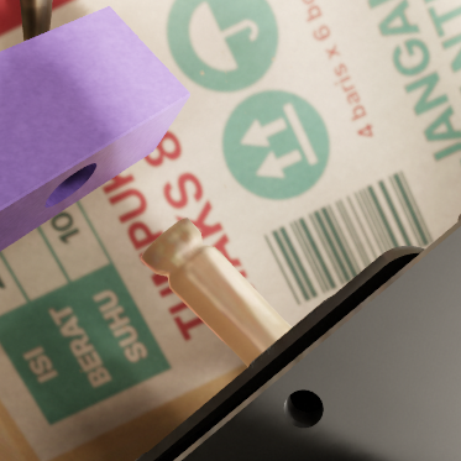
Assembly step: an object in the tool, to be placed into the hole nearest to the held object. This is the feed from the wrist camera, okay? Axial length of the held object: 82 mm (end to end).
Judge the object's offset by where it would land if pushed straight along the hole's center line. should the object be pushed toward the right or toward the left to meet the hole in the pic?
toward the left
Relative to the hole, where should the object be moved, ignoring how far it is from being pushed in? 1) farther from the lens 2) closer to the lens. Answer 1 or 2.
1
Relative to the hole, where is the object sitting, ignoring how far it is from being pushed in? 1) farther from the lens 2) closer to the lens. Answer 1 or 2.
2
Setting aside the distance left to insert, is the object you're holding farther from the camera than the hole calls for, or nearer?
Nearer
